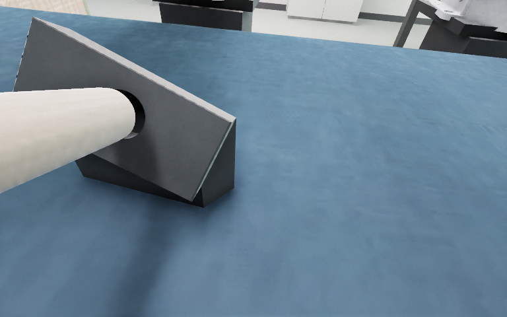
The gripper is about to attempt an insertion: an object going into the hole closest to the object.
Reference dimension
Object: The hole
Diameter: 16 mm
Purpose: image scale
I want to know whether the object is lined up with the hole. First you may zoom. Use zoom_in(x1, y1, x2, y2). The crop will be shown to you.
zoom_in(0, 0, 280, 280)
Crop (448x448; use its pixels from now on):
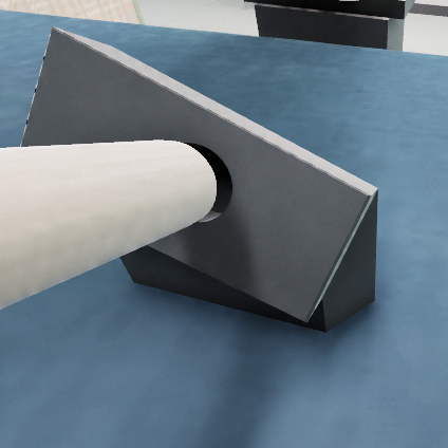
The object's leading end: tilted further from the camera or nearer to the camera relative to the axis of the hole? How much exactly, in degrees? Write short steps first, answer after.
If it were straight, the object would be seen about 30° from end-on
It's seen about 32° from end-on
Its tail end leans 32 - 30 = 2° further from the camera, so its leading end points nearer to the camera
Answer: nearer, 2°
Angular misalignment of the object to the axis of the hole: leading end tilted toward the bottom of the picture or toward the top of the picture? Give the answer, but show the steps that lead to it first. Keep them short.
Leading end at (182, 181)
30 mm back along its center line: (22, 213)
If it were straight, that would be at (25, 204)
The difference has a component of 9.0 px toward the bottom of the picture
At about 9.82 px/mm, that's 9.0 / 9.82 = 0.9 mm
Its tail end leans asin(0.9 / 30) = 2° that way, so its leading end points toward the top of the picture
Answer: up
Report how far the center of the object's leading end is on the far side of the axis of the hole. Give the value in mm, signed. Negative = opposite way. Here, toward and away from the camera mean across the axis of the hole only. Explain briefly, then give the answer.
Leading end at (182, 181), hole at (193, 183)
Gap along the axis ≈ 9.0 mm
Pushed straight in, it lands at (207, 178)
Its miss has a component of 15.5 px nearer to the camera
Scale that way ≈ 4.8 px/mm
Offset = 15.5 / 4.8 = 3.2 mm
Answer: -3.2
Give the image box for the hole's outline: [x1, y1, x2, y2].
[153, 143, 232, 221]
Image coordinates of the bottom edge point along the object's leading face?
(193, 219)
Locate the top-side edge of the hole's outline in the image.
(181, 142)
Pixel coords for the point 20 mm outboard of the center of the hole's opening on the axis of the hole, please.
(123, 194)
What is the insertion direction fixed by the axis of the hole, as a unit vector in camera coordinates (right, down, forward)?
[0.02, -0.25, 0.97]
